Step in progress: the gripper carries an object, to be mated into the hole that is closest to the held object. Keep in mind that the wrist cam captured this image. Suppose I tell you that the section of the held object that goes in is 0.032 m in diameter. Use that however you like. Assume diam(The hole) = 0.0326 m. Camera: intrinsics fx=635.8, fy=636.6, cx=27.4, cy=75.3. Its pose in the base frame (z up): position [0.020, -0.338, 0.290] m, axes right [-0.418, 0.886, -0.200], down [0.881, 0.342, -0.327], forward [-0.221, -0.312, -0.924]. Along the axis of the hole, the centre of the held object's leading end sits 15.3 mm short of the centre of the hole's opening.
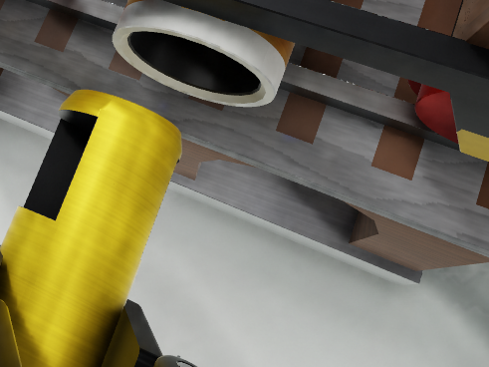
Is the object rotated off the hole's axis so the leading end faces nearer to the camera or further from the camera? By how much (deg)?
0°
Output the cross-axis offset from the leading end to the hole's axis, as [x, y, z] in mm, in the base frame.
[0.1, 10.6, 4.9]
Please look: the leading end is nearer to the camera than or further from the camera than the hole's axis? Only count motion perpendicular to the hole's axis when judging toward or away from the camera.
further
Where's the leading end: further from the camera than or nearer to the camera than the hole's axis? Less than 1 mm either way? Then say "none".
further
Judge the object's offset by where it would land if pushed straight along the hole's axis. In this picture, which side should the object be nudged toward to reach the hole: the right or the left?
It should be nudged toward the right.
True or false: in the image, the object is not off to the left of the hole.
False
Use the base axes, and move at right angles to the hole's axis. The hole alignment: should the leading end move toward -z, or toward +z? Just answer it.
+z
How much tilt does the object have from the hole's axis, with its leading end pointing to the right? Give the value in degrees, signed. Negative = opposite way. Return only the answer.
-1
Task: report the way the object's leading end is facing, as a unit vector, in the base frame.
[-1.00, -0.02, 0.02]
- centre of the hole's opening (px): (189, 67)
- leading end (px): (126, 113)
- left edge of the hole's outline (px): (122, 41)
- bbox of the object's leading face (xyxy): [72, 87, 183, 138]
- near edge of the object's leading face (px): (130, 100)
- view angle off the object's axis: 78°
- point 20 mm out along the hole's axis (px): (159, 142)
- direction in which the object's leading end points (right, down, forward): [0.40, -0.89, 0.21]
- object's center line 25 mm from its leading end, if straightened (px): (87, 206)
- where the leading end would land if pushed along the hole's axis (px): (149, 59)
